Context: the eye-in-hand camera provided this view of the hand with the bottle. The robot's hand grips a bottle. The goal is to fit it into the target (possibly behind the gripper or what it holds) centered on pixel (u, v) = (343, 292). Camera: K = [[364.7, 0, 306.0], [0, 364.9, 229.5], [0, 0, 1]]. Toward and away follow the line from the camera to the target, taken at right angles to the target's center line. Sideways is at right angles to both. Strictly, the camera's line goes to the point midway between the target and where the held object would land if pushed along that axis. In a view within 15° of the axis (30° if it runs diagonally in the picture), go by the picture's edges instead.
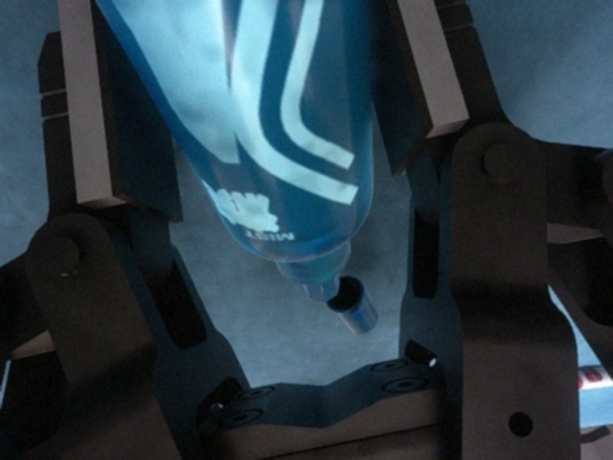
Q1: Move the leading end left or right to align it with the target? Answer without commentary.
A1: right
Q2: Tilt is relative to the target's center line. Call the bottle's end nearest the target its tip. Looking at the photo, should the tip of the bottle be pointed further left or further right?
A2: It should be pointed further right.
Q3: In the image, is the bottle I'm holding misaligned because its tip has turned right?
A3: No
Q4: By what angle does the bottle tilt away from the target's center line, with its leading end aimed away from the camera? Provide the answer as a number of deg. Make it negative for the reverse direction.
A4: +9.9
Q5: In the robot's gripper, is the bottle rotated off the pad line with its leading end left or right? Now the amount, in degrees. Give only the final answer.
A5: right, 1.7°
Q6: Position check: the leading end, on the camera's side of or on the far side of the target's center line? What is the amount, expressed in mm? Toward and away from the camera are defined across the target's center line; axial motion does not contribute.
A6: camera's side, 6 mm
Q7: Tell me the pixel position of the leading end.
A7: (322, 286)
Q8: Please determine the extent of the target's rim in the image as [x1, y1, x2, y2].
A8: [327, 277, 360, 308]
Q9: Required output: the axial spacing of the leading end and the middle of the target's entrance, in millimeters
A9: 20 mm
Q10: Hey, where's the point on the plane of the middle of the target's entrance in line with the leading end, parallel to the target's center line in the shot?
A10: (340, 310)
